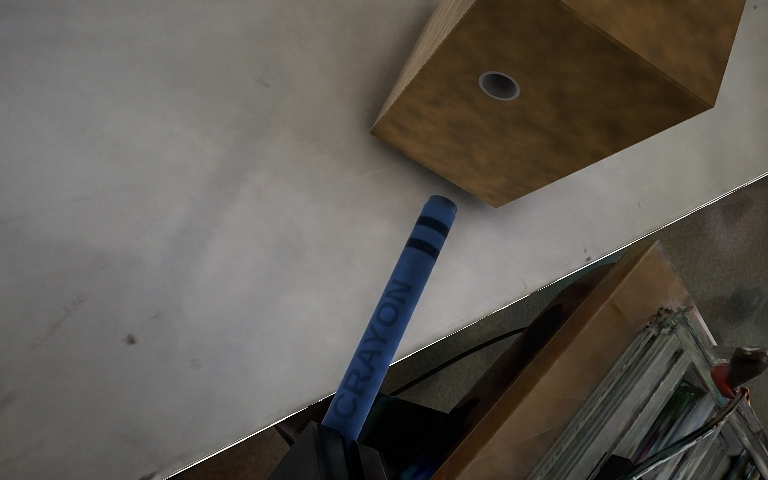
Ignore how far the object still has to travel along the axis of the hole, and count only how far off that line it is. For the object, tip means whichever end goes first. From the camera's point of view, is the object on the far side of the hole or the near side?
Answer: The far side
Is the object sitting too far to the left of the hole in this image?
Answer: Yes
